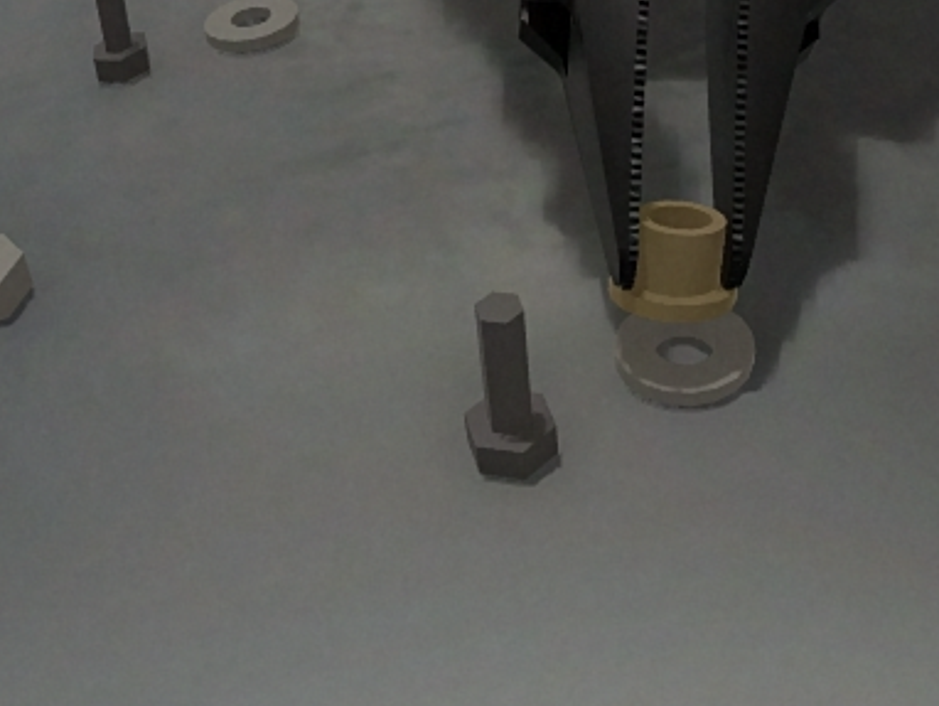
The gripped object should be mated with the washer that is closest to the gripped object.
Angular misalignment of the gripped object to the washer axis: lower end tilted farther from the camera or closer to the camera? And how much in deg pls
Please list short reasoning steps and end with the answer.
If it were straight, the gripped object would be seen about 50° from end-on
It's seen about 66° from end-on
Its tail end leans 66 - 50 = 16° farther from the camera, so its lower end points closer to the camera
Final answer: 16 degrees closer

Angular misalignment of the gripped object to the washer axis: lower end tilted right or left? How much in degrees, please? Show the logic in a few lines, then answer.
Lower end at x=672, y=294
10 mm back along its center line: x=681, y=208
If it were straight, that would be at x=674, y=220
The difference has a component of 5.7 px right
At about 9.53 px/mm, that's 5.7 / 9.53 = 0.6 mm
Its tail end leans asin(0.6 / 10) = 3° that way, so its lower end points left
Final answer: 3 degrees left
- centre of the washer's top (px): x=684, y=343
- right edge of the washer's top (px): x=755, y=345
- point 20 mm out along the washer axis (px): x=690, y=197
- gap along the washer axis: 7.0 mm
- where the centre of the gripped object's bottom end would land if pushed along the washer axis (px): x=670, y=342
